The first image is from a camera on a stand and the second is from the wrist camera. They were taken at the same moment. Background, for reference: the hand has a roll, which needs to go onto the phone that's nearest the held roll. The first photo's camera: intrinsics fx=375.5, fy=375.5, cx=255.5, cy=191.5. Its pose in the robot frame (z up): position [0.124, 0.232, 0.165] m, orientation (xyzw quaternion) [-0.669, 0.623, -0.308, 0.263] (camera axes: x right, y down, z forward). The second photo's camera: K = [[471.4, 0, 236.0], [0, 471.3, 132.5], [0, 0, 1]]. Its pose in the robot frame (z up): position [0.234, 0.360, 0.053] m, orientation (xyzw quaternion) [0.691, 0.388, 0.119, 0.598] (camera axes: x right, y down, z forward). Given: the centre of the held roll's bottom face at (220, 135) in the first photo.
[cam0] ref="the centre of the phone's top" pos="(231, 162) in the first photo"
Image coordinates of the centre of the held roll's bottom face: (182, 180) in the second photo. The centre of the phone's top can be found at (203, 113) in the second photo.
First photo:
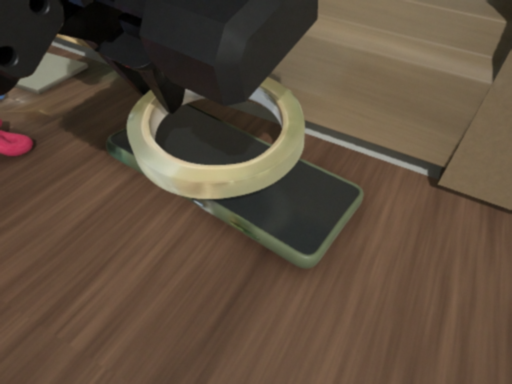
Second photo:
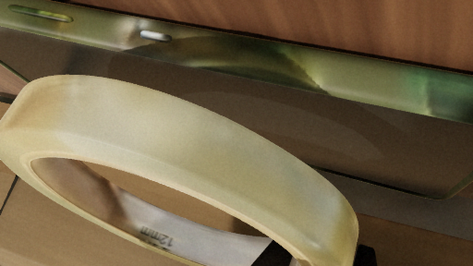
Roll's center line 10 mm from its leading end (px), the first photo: (218, 122)
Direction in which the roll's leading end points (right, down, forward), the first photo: [0.03, 0.62, 0.78]
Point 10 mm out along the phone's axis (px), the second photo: (193, 142)
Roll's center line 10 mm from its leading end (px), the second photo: (169, 212)
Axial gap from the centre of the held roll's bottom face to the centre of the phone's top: 23.6 mm
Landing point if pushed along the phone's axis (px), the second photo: (208, 106)
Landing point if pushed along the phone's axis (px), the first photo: (219, 165)
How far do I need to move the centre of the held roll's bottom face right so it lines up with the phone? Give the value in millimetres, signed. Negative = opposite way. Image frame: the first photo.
7.7
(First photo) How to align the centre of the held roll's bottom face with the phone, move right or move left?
Right
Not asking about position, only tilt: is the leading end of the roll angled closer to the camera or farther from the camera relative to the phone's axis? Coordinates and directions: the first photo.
Farther
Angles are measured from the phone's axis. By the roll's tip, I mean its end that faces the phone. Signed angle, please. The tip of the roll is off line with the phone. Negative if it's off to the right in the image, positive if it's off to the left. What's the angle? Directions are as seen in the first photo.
-7°
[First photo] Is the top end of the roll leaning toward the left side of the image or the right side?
Left side
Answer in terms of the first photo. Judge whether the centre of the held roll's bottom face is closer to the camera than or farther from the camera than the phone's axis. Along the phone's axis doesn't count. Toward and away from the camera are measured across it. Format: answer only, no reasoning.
Closer
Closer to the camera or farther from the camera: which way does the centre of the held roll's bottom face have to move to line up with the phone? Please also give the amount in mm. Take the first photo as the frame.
4.0 mm farther
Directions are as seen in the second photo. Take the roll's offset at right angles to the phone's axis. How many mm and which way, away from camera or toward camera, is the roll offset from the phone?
8.7 mm toward the camera.
